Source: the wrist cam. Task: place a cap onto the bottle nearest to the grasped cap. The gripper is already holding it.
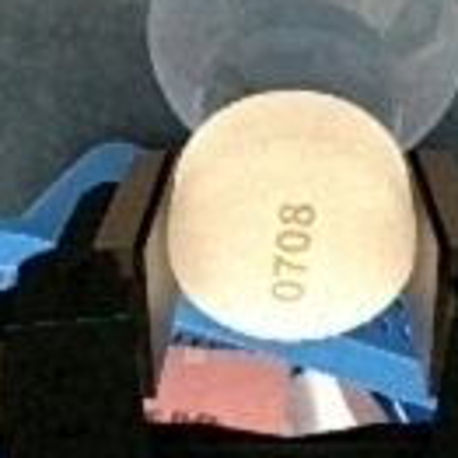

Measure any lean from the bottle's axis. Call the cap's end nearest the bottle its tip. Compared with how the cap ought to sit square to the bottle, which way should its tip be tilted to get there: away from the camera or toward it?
Toward it
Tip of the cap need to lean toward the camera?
Yes
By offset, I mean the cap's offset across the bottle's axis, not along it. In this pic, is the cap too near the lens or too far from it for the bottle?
Too far
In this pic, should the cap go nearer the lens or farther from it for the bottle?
Nearer
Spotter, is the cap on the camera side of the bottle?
No
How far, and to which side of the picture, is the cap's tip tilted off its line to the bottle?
4° to the left
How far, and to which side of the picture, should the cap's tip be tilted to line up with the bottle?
4° to the right
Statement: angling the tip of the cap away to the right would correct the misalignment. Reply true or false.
true
